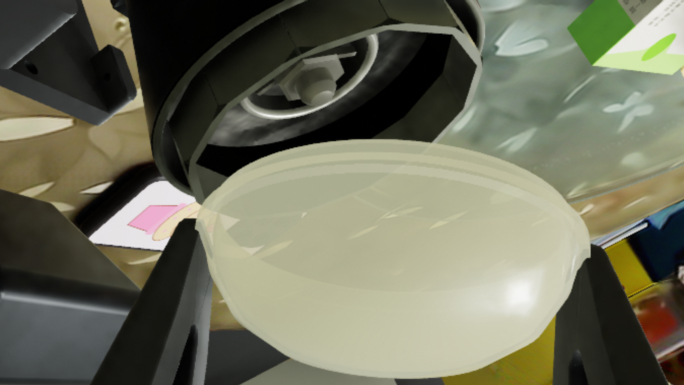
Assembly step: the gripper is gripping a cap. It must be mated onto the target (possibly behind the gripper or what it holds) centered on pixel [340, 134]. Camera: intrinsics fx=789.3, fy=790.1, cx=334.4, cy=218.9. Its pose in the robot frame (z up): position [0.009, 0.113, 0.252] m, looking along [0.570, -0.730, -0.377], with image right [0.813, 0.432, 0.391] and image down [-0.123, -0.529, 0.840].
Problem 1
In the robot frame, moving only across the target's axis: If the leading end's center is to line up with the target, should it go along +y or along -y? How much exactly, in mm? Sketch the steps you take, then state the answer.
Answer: Move right ≈ -0.3 mm, along [0.75, 0.66, 0.00]
Move to the far side ≈ 0.1 mm, along [0.66, -0.75, 0.00]
y: -0.3 × 0.66 + 0.1 × -0.75 = -0.3 mm
Final answer: -y, 0.3 mm

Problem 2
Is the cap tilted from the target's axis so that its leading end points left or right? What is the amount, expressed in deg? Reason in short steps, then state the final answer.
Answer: Leading end at (389, 231)
20 mm back along its center line: (382, 359)
If it were straight, that would be at (447, 350)
The difference has a component of 62.3 px left
At about 7.01 px/mm, that's 62.3 / 7.01 = 8.9 mm
Its tail end leans asin(8.9 / 20) = 26° that way, so its leading end points right
Final answer: right, 26 degrees

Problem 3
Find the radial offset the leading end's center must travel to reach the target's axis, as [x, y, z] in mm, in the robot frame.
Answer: [-0.1, -0.3, 0.0]

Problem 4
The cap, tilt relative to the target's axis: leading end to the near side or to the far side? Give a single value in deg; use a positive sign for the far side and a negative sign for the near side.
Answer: 8

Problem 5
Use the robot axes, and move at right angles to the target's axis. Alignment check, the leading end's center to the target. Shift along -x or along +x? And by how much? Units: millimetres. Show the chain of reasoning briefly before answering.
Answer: Move right ≈ -0.3 mm, along [0.75, 0.66, 0.00]
Move to the far side ≈ 0.1 mm, along [0.66, -0.75, 0.00]
x: -0.3 × 0.75 + 0.1 × 0.66 = -0.2 mm
Final answer: -x, 0.2 mm

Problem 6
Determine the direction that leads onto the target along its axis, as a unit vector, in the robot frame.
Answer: [0.00, 0.00, -1.00]

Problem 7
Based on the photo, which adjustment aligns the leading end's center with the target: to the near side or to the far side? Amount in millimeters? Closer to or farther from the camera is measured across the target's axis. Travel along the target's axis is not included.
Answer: far side, 0.1 mm

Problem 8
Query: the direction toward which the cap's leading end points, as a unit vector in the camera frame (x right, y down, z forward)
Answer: [0.08, -0.90, 0.43]

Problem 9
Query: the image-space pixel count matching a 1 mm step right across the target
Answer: 6.2

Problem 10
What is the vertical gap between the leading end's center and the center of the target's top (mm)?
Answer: 18.7 mm
